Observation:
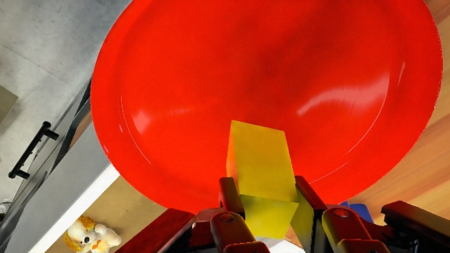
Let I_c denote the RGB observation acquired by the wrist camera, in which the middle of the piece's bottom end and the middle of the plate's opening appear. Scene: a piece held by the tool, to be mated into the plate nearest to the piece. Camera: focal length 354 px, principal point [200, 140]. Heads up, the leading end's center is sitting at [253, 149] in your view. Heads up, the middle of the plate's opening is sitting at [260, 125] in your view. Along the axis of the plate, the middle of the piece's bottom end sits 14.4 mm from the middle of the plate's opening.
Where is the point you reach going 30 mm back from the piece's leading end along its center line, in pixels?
[261, 200]
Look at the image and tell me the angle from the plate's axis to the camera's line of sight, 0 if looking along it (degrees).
40°
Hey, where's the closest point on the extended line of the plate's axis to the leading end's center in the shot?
[264, 143]
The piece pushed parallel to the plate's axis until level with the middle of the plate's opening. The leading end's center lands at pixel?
[250, 131]
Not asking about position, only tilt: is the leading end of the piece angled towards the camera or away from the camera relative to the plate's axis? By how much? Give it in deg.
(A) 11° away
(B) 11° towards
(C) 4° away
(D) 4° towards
B
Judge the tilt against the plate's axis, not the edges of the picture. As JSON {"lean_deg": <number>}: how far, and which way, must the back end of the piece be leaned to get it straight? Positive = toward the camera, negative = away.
{"lean_deg": 11}
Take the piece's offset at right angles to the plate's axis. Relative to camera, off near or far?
Far
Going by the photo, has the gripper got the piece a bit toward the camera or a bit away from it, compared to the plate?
A bit away from the camera, 2.8 mm.
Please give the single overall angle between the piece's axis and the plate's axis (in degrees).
11°
